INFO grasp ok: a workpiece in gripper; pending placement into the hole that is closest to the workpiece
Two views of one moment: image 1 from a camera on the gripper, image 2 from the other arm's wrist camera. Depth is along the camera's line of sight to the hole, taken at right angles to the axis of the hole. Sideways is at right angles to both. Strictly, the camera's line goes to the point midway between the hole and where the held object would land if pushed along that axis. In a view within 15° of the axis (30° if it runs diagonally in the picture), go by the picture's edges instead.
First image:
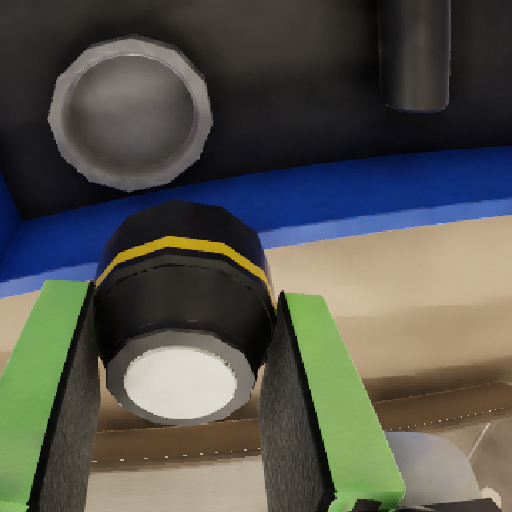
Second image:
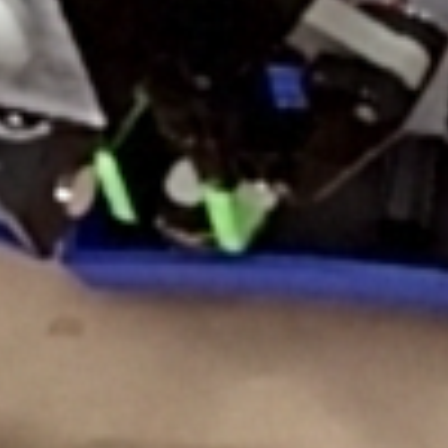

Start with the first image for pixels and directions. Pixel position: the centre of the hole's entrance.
[128, 119]

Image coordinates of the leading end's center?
[184, 271]

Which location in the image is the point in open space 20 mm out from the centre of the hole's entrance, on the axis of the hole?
[117, 151]

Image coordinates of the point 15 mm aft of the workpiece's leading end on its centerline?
[181, 334]

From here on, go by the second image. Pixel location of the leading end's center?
[211, 209]

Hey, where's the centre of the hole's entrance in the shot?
[211, 209]

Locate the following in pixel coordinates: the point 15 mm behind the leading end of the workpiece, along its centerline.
[200, 192]

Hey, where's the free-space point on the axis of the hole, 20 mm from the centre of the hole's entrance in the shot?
[200, 190]

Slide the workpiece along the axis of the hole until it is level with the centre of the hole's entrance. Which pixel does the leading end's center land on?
[234, 249]

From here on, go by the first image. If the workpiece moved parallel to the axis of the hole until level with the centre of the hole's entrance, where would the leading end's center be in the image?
[185, 166]

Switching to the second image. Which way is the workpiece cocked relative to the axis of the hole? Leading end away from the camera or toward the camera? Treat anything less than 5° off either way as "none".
none

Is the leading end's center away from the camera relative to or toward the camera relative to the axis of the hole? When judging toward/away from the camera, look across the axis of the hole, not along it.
toward

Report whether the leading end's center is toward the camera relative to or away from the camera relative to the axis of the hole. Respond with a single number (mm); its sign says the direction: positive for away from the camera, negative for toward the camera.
-18.4

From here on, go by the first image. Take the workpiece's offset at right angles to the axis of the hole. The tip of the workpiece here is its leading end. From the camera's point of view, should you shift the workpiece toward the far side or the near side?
The near side

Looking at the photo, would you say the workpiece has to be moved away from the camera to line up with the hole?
No

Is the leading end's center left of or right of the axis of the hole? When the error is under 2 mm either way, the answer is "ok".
right

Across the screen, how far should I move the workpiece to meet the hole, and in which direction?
15.3 mm to the left
